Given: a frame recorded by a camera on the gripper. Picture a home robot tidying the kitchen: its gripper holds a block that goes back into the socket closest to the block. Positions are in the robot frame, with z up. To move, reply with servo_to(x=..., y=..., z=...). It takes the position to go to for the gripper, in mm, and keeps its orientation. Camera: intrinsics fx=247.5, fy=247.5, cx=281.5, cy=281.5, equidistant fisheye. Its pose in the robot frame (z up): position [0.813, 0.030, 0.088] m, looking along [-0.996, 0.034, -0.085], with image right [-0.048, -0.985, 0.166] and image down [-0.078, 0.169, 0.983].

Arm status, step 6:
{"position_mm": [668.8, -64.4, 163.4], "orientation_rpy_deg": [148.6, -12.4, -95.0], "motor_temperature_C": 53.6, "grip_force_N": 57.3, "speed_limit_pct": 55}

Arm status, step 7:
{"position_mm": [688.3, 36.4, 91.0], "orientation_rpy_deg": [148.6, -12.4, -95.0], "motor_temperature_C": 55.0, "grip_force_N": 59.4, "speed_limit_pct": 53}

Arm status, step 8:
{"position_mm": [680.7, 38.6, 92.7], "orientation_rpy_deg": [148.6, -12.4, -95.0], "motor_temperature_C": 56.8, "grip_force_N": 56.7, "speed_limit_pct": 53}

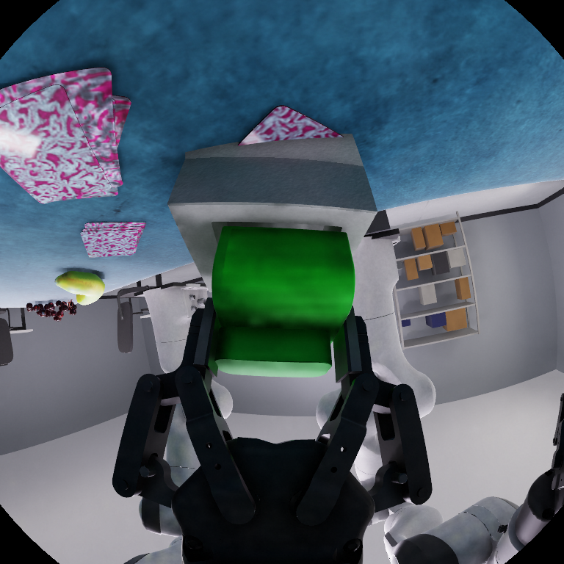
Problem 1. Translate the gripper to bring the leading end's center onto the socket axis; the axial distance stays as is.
servo_to(x=680.6, y=42.8, z=92.1)
